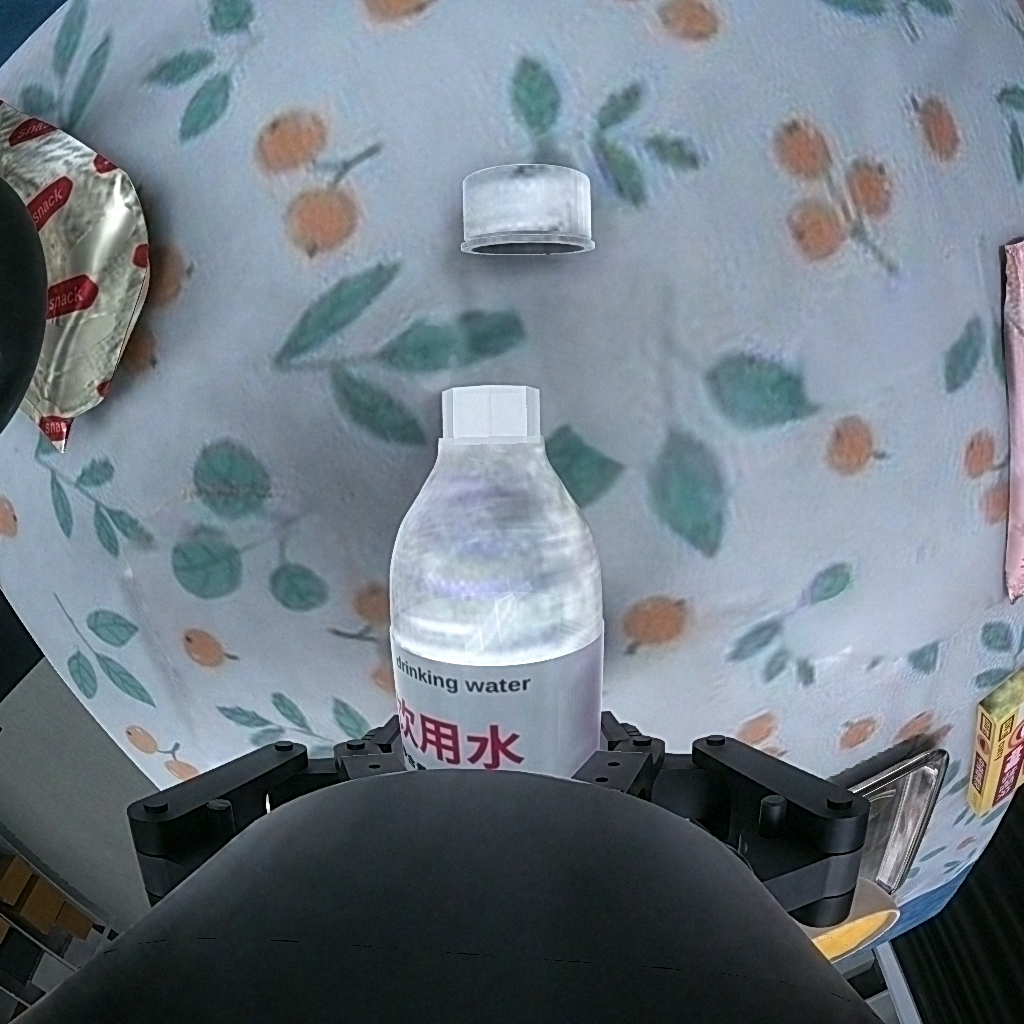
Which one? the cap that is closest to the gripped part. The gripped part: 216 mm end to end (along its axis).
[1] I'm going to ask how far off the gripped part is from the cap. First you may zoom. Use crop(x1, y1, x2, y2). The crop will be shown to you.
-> crop(240, 70, 860, 690)
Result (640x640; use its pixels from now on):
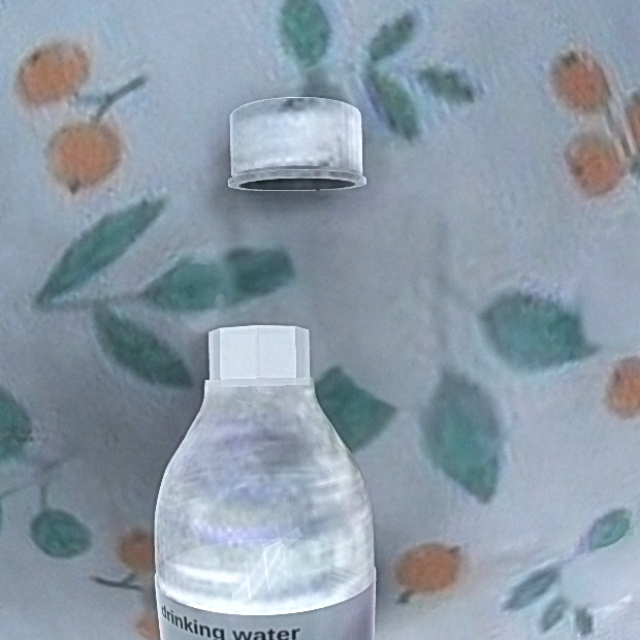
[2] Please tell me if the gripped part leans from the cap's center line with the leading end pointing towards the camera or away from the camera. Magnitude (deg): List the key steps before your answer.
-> If it were straight, the gripped part would be seen about 99° from end-on
It's seen about 85° from end-on
Its back end leans 99 - 85 = 14° towards the camera, so its leading end points away from the camera
Answer: Away, 14°
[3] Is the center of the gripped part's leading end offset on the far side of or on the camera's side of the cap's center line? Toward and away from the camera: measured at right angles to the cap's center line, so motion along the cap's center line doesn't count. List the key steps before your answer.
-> Leading end at (258, 330), cap at (297, 184)
Gap along the axis ≈ 36.0 mm
Pushed straight in, it lands at (254, 189)
Its miss has a component of 3.8 px away from the camera
Scale that way ≈ 0.42 px/mm
Offset = 3.8 / 0.42 = 9.0 mm
Answer: Far side
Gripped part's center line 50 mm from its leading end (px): (263, 522)
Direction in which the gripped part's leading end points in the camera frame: [-0.02, -0.99, -0.14]
